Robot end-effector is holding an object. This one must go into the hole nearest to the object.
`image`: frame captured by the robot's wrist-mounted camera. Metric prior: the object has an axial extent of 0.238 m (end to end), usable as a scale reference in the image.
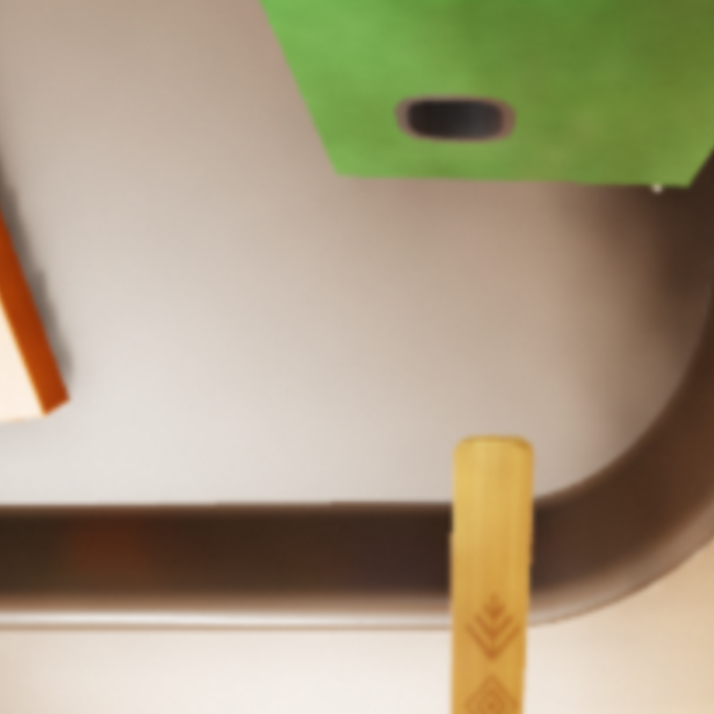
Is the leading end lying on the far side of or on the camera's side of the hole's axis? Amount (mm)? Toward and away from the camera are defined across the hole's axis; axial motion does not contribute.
4.3 mm to the camera's side

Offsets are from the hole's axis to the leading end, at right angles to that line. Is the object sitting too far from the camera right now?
No

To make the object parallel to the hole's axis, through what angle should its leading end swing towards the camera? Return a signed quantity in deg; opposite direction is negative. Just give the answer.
1.3

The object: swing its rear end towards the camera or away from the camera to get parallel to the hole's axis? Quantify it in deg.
1.3 degrees away

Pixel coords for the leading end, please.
(494, 438)

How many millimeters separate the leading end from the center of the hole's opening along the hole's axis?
23.1 mm

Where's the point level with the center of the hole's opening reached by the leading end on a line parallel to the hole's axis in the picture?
(505, 99)

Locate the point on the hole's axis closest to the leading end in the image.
(450, 439)
